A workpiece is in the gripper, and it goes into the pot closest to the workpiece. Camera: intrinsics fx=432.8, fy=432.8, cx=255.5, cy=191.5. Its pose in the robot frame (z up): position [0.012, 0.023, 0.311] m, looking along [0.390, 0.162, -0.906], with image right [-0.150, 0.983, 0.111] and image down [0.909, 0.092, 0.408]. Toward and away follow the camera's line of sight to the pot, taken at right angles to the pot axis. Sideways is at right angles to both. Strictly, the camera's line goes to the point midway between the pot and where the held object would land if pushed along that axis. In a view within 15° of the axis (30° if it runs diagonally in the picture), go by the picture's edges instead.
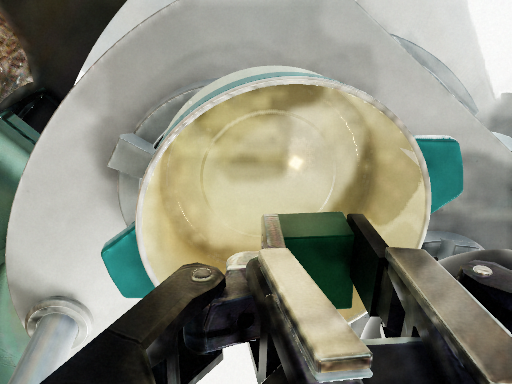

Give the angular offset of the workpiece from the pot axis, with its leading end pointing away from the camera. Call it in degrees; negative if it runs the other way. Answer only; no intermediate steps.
4
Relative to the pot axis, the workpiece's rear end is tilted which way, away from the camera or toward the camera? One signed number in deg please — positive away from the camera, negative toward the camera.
-4
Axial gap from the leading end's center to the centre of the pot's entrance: 3 mm
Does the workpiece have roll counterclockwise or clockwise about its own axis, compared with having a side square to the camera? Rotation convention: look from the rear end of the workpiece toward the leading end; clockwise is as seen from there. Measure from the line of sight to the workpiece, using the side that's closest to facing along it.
Clockwise
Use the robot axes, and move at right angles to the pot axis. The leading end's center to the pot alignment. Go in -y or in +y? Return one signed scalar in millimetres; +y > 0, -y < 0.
-9
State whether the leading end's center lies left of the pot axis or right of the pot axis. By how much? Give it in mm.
Right, 4 mm
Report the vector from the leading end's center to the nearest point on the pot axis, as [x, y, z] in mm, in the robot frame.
[-6.3, -8.5, 0.0]
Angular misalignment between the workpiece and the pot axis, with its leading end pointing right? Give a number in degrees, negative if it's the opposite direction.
2
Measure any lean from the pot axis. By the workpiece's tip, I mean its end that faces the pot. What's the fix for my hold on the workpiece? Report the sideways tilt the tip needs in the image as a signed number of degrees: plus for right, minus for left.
-2°
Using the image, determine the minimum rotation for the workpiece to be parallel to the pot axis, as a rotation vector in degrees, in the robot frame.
[-4, 3, 0]
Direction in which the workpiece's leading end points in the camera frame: [-0.05, -0.36, 0.93]
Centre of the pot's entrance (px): (288, 229)
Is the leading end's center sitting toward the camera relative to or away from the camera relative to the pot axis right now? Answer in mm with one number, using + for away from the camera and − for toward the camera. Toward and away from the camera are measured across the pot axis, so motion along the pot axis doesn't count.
10
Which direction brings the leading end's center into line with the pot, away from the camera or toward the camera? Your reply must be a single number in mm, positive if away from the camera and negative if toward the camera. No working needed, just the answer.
-10
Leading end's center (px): (306, 247)
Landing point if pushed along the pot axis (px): (304, 243)
